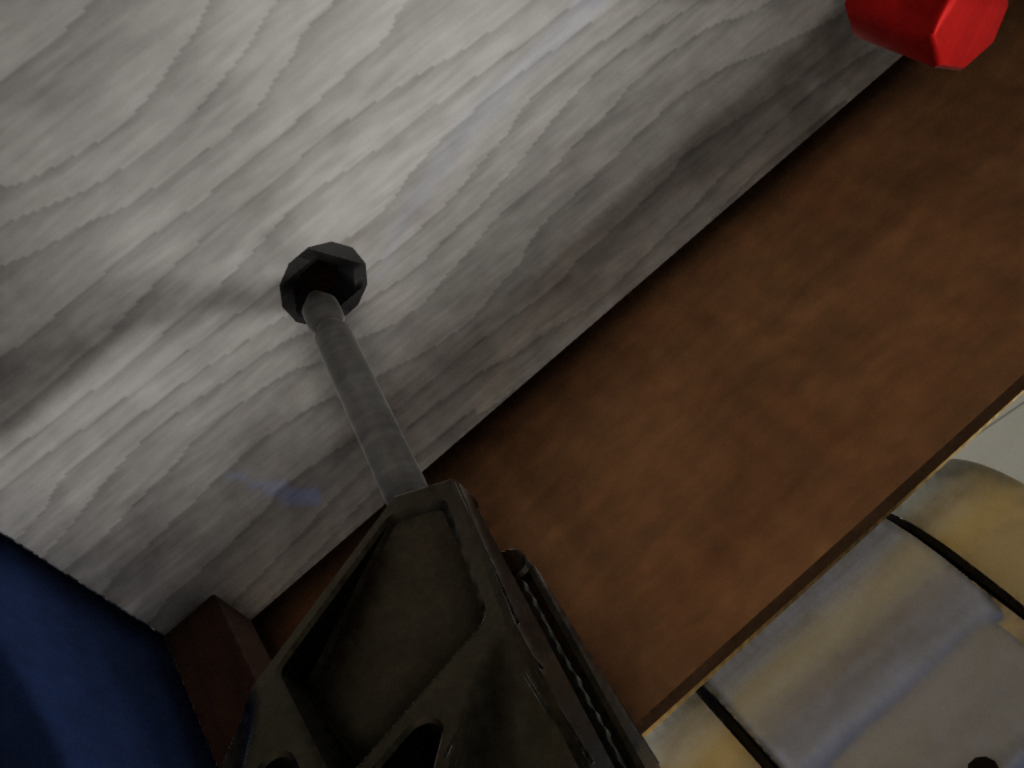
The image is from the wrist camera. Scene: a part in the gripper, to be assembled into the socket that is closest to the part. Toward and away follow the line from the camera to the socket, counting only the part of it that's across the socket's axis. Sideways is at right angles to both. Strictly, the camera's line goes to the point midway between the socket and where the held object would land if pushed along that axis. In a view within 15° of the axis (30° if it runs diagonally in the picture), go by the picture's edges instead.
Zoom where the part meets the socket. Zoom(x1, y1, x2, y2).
zoom(170, 200, 430, 460)
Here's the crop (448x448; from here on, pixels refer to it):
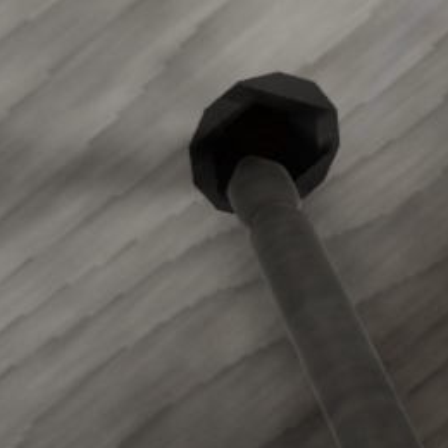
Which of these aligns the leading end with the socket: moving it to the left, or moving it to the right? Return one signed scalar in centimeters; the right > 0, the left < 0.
0.16
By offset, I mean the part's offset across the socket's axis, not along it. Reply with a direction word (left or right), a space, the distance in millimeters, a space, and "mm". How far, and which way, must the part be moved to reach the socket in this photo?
right 1.6 mm
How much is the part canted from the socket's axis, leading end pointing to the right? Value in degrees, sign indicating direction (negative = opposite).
9
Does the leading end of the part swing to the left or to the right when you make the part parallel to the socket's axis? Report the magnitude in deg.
left, 9 deg
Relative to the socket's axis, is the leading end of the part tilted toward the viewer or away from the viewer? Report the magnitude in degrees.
0 deg
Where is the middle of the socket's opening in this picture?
(266, 146)
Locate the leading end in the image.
(248, 164)
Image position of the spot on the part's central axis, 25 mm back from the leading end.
(364, 413)
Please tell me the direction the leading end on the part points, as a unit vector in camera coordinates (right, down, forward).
[-0.38, -0.59, 0.71]
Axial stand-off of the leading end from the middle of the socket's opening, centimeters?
0.10 cm
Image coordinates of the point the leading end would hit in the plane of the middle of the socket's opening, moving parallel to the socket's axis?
(243, 157)
